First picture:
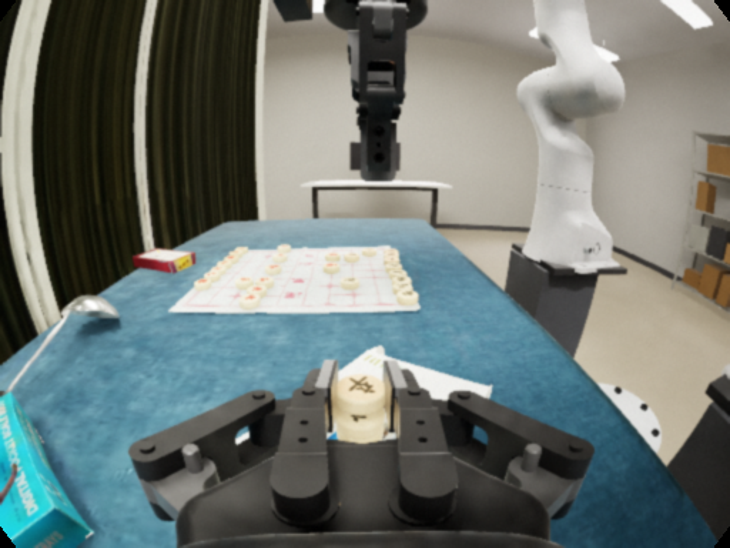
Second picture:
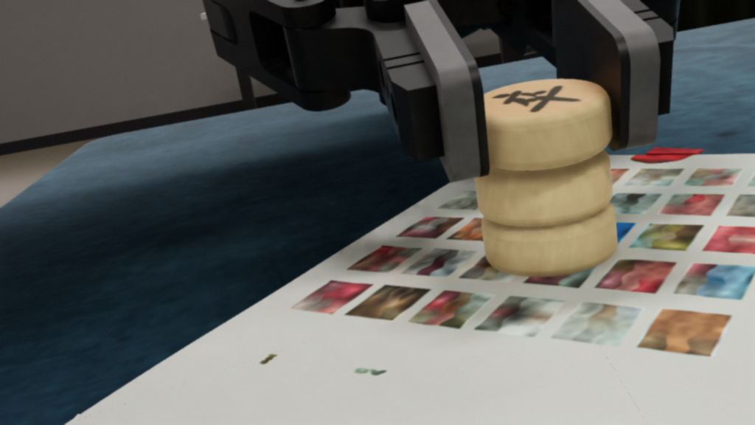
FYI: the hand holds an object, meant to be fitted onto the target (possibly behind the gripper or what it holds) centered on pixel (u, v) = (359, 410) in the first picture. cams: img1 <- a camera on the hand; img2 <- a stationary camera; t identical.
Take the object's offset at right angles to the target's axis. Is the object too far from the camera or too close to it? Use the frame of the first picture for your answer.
Too far from the camera, by 3.8 mm.

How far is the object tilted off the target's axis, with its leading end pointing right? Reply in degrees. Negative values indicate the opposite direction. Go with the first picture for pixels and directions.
-1

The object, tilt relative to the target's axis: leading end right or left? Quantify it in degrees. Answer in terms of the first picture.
left, 1 deg

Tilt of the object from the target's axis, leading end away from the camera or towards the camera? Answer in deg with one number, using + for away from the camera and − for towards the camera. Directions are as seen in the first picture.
-6

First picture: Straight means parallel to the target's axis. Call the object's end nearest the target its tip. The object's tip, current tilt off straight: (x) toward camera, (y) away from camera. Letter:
x
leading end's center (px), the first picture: (360, 401)
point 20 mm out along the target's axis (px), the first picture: (359, 380)
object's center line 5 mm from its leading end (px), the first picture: (360, 393)
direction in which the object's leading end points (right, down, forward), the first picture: [-0.01, 0.97, 0.25]
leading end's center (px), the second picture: (541, 147)
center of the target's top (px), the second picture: (539, 156)
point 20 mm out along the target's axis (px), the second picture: (527, 51)
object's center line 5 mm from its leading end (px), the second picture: (538, 121)
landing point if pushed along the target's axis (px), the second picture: (542, 161)
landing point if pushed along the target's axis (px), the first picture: (360, 405)
